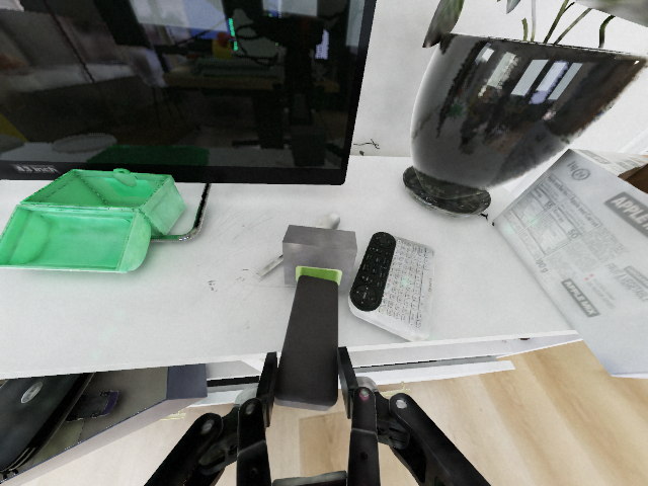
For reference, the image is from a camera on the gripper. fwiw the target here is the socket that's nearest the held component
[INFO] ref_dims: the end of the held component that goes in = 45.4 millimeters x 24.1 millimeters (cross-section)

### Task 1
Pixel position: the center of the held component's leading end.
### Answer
(317, 283)

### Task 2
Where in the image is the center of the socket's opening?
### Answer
(318, 276)

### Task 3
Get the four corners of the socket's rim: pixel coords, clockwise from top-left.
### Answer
(298, 266), (339, 271), (336, 285), (298, 281)

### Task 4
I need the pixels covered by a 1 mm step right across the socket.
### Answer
0.9

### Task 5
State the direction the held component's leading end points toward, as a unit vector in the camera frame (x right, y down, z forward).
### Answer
[0.06, -0.61, 0.79]

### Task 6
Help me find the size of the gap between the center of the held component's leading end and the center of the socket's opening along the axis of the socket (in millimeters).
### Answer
5.9

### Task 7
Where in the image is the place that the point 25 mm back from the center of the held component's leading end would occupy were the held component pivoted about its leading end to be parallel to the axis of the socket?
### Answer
(315, 301)

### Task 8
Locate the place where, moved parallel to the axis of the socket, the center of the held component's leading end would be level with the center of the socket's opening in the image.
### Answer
(317, 279)

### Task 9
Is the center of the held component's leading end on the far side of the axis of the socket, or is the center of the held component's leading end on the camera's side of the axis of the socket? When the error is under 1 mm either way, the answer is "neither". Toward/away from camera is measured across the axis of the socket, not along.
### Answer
far side

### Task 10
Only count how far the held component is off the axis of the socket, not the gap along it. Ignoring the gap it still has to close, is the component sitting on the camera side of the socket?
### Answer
No

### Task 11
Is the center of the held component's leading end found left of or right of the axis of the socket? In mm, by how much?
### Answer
0.3 mm left

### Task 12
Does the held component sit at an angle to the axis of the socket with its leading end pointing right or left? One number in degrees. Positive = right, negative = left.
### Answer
0

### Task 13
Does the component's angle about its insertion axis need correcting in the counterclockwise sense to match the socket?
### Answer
Yes.

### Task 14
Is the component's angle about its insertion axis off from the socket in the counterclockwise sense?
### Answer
No.

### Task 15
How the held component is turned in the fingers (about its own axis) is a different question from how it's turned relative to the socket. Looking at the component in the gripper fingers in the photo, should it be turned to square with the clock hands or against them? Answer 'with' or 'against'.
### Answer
against

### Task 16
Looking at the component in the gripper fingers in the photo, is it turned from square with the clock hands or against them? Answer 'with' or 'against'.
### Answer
with
